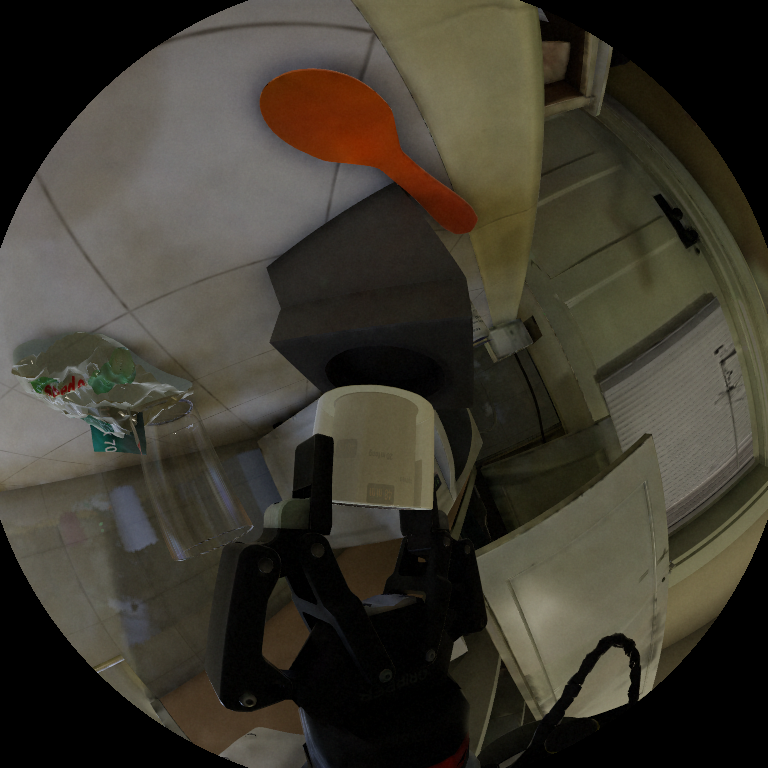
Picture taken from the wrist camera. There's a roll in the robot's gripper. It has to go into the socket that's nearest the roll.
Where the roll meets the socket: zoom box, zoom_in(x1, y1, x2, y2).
zoom_in(190, 260, 480, 550)
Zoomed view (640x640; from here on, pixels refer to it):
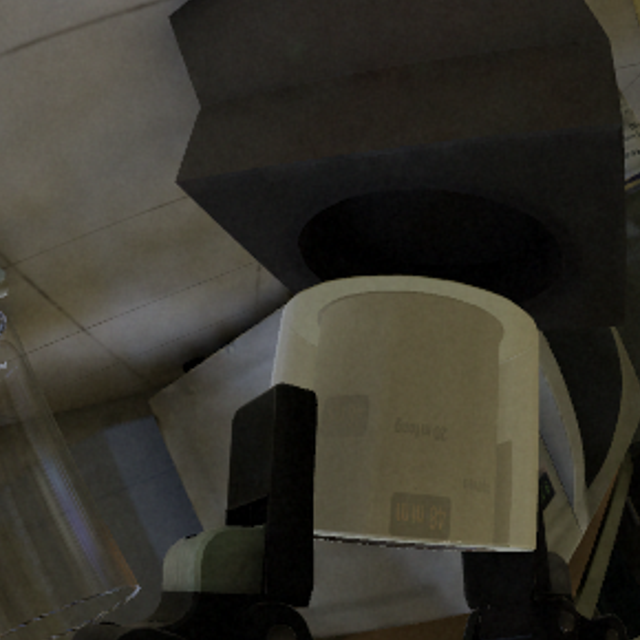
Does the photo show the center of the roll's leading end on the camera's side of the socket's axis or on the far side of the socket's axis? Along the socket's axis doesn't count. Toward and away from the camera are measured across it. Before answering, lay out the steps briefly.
Leading end at [410, 330], socket at [430, 263]
Gap along the axis ≈ 13.4 mm
Pushed straight in, it lands at [415, 278]
Its miss has a component of 15.9 px away from the camera
Scale that way ≈ 1.93 px/mm
Offset = 15.9 / 1.93 = 8.2 mm
So: far side
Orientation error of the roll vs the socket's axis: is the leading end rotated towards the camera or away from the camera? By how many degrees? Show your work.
If it were straight, the roll would be seen about 69° from end-on
It's seen about 69° from end-on
Its tail end leans 69 - 69 = 0°
So: 0°
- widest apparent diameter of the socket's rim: 265 px
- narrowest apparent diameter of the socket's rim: 124 px
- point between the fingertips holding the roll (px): [397, 411]
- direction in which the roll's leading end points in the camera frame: [0.06, -0.89, 0.45]
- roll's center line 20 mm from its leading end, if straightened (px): [403, 416]
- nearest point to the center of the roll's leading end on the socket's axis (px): [426, 318]
